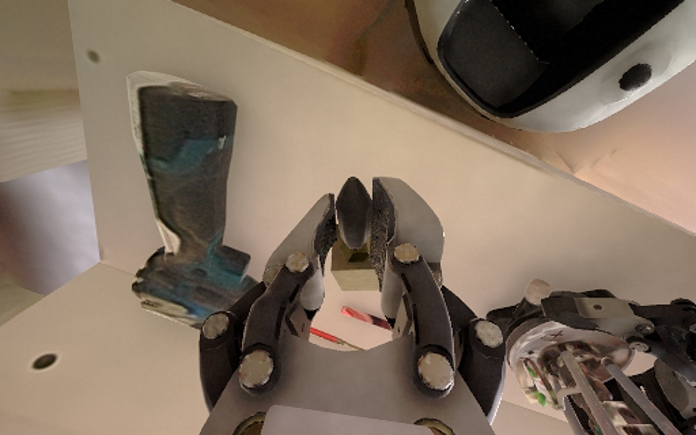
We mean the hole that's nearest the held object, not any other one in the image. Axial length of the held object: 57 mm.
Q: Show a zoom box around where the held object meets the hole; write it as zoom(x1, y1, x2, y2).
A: zoom(280, 130, 440, 290)
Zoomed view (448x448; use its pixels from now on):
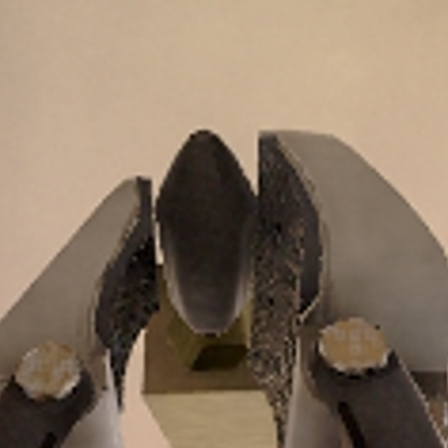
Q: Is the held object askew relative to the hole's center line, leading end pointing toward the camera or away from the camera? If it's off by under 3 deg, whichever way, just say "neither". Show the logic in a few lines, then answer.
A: If it were straight, the held object would be seen about 26° from end-on
It's seen about 34° from end-on
Its tail end leans 34 - 26 = 8° away from the camera, so its leading end points toward the camera
Final answer: Toward
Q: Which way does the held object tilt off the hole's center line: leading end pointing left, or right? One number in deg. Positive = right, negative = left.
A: -8
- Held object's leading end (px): (210, 327)
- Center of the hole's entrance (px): (211, 330)
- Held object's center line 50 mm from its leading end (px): (204, 165)
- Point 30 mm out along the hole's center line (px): (194, 266)
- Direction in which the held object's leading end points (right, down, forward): [0.04, 0.65, 0.76]
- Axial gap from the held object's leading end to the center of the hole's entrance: 2.7 mm
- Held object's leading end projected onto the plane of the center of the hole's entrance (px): (211, 332)
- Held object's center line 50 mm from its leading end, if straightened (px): (176, 203)
